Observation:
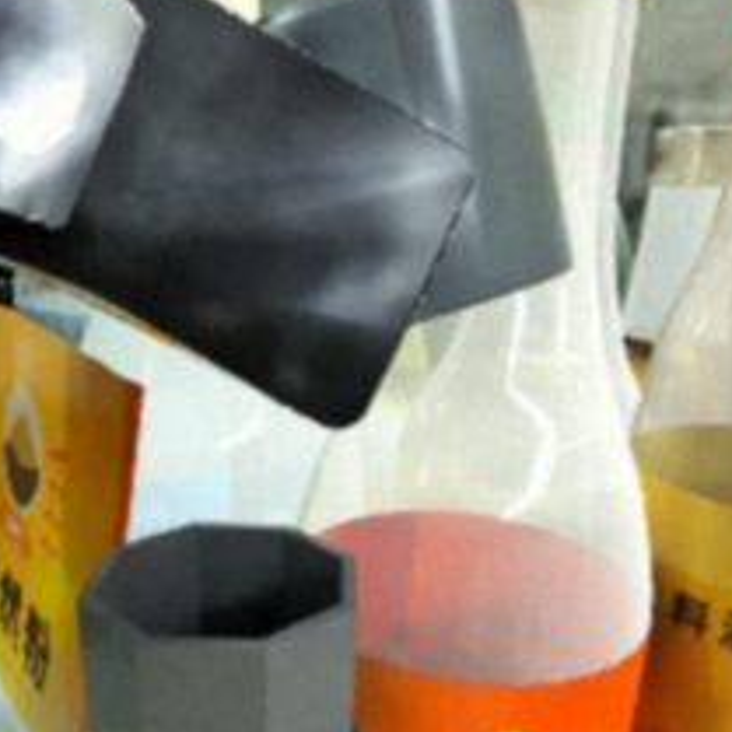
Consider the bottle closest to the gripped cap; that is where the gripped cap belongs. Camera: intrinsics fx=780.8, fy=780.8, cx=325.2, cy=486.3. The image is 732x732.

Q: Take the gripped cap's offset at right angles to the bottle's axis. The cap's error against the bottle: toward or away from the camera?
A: Away
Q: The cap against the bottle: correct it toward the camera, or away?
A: toward the camera
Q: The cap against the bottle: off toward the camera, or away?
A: away
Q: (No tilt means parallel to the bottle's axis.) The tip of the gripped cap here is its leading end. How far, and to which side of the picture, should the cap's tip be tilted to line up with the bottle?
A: 17° to the left
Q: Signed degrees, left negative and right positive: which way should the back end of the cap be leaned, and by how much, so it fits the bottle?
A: +17°
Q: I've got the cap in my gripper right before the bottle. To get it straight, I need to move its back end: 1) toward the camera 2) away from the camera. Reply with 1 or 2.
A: 1
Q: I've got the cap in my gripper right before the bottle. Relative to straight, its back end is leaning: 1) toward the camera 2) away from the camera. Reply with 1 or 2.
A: 2
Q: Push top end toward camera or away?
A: toward
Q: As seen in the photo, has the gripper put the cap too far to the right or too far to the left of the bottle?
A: It has put it too far to the right.
